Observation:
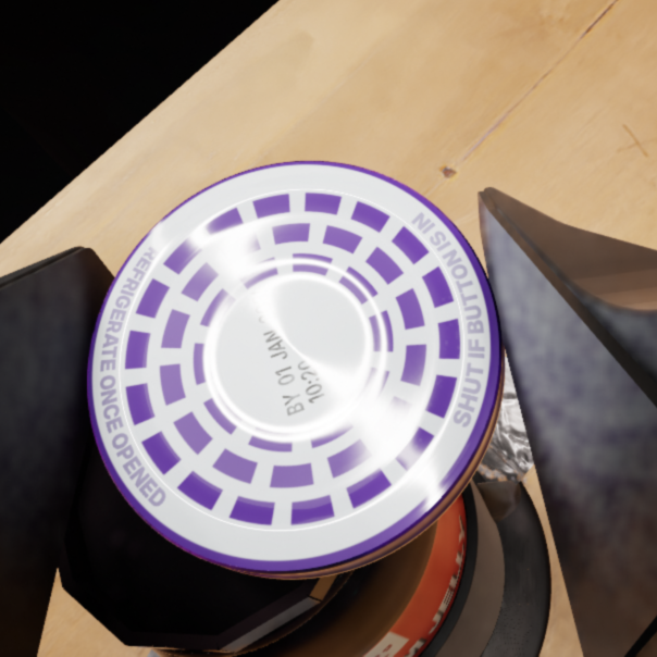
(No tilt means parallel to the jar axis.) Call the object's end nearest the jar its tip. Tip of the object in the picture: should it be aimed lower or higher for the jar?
lower
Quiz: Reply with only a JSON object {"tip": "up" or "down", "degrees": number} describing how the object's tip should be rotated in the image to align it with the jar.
{"tip": "down", "degrees": 8}
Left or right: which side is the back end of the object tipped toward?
Right
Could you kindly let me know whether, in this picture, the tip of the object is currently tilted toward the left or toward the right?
The tip is tilted toward the left.
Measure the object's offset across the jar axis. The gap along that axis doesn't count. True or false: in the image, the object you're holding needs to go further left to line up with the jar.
True
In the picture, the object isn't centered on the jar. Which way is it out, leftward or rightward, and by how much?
Rightward, 20.6 mm
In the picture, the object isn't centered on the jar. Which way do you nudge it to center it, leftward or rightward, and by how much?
Leftward, 20.6 mm
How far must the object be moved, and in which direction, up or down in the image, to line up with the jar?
12.1 mm down
